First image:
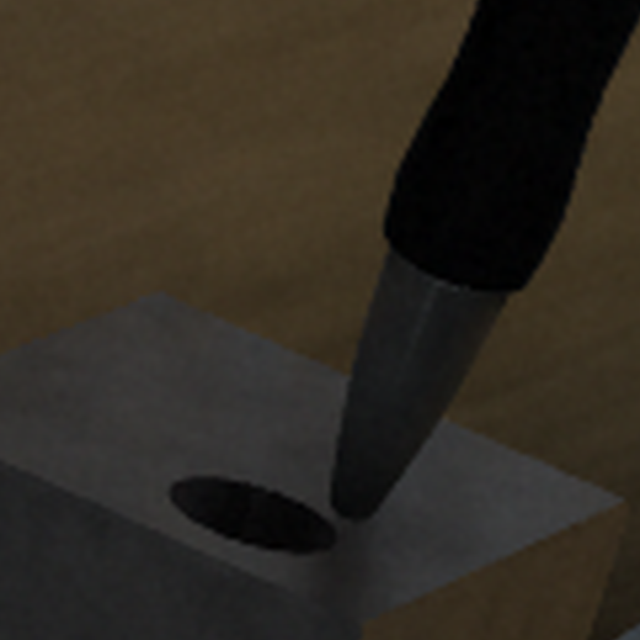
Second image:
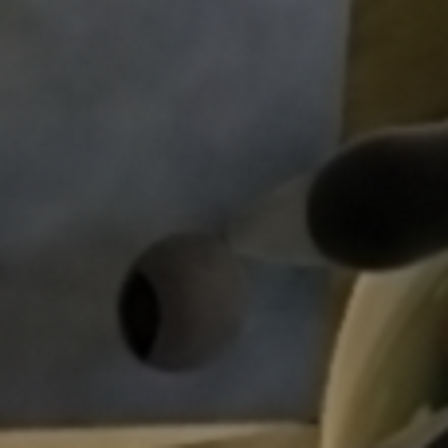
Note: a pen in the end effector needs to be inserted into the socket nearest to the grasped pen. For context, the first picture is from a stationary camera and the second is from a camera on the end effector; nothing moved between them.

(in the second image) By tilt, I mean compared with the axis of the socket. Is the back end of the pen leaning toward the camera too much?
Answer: No

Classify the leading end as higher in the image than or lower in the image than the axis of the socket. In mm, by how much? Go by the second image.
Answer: 3.8 mm higher

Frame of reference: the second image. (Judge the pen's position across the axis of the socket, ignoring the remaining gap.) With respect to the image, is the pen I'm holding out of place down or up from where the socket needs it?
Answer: up

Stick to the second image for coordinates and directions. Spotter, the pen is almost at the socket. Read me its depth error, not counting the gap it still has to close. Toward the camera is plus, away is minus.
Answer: -4.9 mm
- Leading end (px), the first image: [348, 513]
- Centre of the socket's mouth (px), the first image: [253, 515]
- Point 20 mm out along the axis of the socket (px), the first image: [348, 211]
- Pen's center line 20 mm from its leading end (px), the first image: [468, 222]
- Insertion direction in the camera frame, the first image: [-0.30, 0.91, 0.29]
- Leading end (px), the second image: [241, 235]
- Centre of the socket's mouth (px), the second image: [184, 301]
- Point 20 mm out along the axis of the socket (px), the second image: [296, 273]
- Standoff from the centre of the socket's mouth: 0.7 mm
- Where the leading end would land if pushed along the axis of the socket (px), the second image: [237, 236]
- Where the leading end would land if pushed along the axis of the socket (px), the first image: [344, 523]
